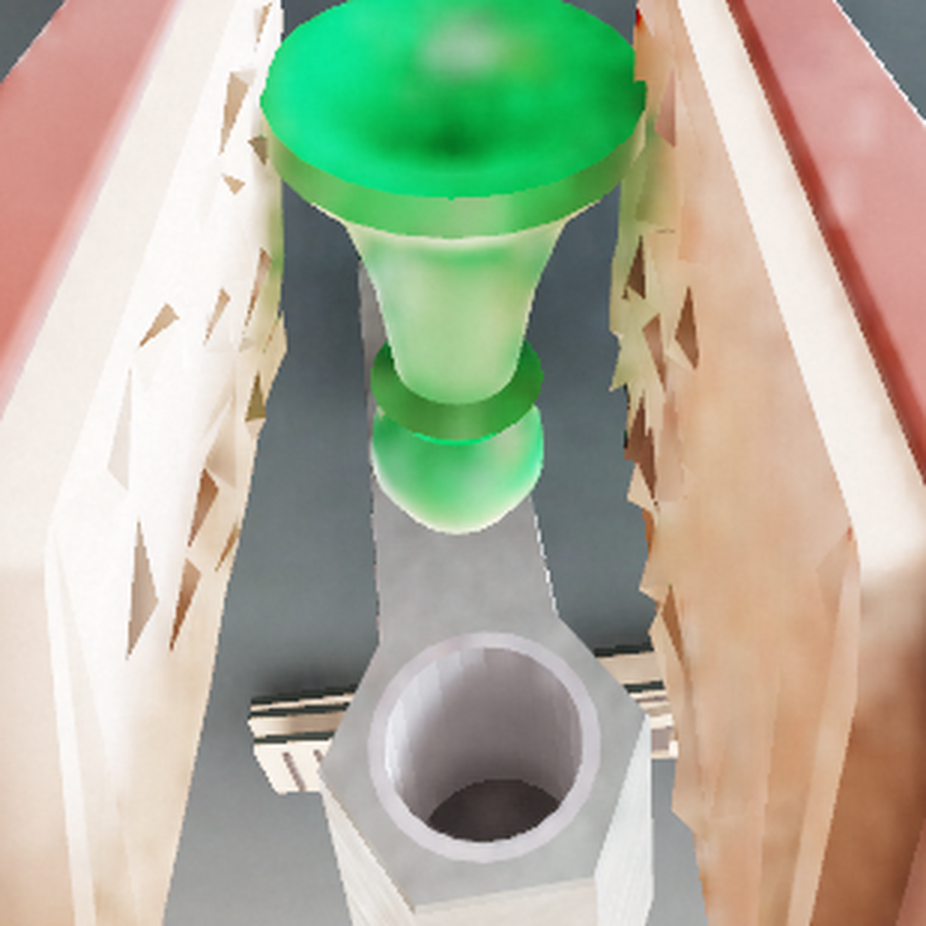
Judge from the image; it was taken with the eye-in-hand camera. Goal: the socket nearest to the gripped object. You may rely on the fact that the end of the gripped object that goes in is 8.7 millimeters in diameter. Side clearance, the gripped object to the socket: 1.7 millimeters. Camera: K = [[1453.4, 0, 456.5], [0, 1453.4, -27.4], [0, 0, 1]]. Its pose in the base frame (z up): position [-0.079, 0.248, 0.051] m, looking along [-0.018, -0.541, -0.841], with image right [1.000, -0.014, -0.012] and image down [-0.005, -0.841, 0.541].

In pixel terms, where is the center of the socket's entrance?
(483, 739)
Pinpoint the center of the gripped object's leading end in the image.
(457, 498)
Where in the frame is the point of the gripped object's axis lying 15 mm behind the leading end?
(455, 277)
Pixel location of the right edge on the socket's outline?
(582, 724)
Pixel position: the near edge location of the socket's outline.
(496, 842)
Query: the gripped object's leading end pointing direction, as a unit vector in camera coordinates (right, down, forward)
[0.01, 0.87, 0.48]
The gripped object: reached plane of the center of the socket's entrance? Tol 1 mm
No
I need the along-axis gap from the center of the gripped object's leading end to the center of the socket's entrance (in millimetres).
22.8
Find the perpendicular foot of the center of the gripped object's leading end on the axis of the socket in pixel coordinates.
(454, 498)
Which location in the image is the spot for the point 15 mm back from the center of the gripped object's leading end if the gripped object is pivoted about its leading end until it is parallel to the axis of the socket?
(432, 293)
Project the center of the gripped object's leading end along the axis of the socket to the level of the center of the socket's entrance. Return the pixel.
(487, 739)
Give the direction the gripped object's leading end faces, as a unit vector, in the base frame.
[-0.01, -1.00, 0.07]
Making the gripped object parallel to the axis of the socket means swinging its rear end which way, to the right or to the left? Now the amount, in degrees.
4.4° left
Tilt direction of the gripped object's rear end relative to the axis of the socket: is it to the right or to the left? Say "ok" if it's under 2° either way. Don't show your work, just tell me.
Right
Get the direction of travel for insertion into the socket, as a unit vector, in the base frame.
[0.06, -1.00, 0.00]
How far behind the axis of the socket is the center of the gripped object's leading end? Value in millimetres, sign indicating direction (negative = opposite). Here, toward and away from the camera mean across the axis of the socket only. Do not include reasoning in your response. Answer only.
0.0
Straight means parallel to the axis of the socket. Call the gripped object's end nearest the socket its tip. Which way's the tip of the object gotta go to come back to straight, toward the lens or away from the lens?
Away
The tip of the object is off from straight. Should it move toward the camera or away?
away
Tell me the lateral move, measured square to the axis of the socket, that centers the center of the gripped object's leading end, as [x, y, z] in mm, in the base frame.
[-0.2, 0.0, 0.0]
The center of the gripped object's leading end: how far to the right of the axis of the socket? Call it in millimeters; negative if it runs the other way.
0.2
